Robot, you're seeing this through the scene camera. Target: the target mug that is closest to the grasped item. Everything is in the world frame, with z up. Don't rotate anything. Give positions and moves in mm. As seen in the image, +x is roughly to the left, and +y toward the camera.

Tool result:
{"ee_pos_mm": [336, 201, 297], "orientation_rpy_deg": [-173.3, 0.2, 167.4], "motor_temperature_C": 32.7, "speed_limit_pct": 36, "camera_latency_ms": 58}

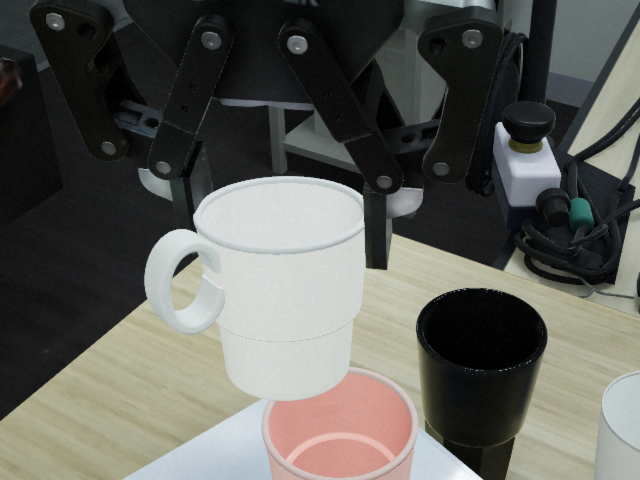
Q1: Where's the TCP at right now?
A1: [336, 201, 297]

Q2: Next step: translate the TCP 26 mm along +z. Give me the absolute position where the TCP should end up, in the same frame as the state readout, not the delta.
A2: [336, 201, 323]

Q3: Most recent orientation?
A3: [-173.3, 0.2, 167.4]
